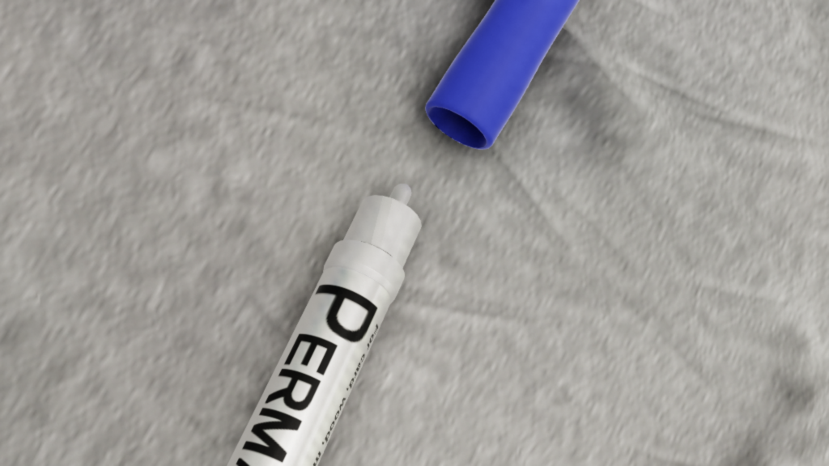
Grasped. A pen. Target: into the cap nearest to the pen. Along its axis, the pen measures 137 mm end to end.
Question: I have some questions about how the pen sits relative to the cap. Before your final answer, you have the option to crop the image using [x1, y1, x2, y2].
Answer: [160, 0, 600, 440]
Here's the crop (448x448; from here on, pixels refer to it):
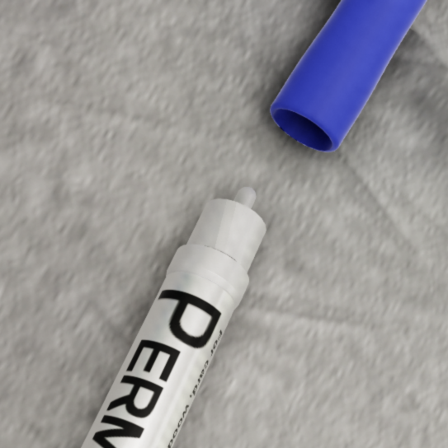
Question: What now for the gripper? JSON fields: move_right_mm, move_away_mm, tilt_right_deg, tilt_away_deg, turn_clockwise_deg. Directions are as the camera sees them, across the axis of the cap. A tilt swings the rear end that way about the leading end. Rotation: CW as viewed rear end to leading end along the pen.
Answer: {"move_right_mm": 2.7, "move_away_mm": 4.7, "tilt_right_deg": -6, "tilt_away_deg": 15, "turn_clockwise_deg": 0}
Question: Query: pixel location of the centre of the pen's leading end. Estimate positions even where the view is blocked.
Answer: (250, 188)
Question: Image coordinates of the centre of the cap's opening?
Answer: (302, 130)
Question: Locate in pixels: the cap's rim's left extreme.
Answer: (273, 111)
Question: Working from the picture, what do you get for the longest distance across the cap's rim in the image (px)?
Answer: 68
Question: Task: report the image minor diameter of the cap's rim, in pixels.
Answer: 24
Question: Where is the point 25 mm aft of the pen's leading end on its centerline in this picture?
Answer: (201, 291)
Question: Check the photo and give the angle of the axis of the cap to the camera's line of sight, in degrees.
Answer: 69.5
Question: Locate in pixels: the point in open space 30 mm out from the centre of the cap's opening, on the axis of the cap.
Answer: (228, 248)
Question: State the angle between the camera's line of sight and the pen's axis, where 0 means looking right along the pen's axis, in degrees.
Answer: 58.8
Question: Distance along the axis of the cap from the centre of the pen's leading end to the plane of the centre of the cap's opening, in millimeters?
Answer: 18.2 mm
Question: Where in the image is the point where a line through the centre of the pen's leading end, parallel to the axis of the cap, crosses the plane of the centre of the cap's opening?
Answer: (296, 116)
